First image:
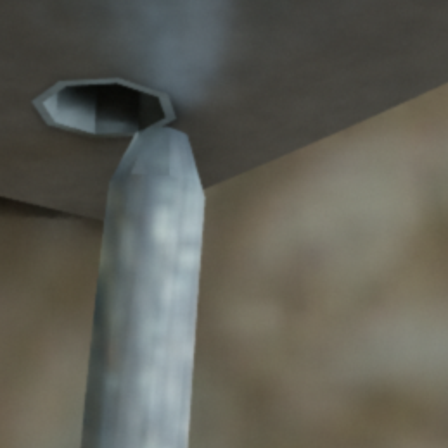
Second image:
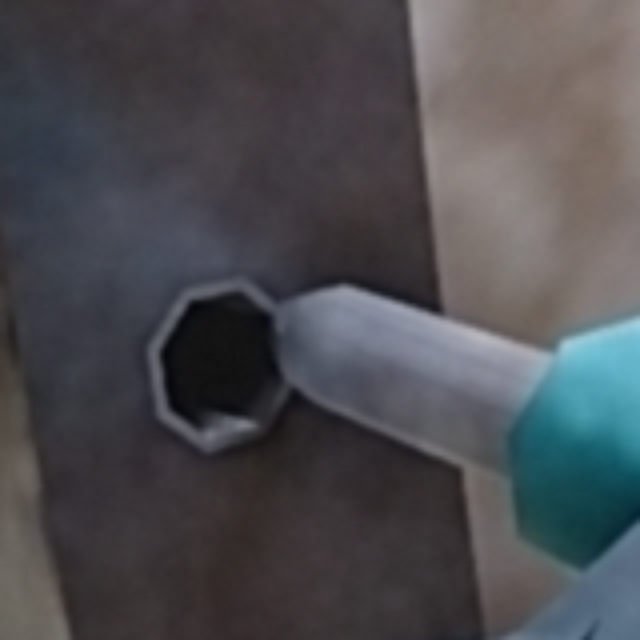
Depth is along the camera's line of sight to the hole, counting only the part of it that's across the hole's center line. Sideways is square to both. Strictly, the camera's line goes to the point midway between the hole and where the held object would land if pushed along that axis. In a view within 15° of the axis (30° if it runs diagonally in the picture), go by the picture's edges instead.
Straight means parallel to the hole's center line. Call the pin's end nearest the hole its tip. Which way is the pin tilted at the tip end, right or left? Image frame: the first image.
Right
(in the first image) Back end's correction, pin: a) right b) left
a
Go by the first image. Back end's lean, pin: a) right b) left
b
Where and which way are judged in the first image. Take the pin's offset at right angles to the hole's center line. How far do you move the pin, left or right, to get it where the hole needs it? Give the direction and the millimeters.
6 mm left
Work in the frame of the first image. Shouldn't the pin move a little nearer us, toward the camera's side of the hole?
Yes
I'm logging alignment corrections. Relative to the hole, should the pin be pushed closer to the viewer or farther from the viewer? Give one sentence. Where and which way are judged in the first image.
It should be pushed closer to the viewer.
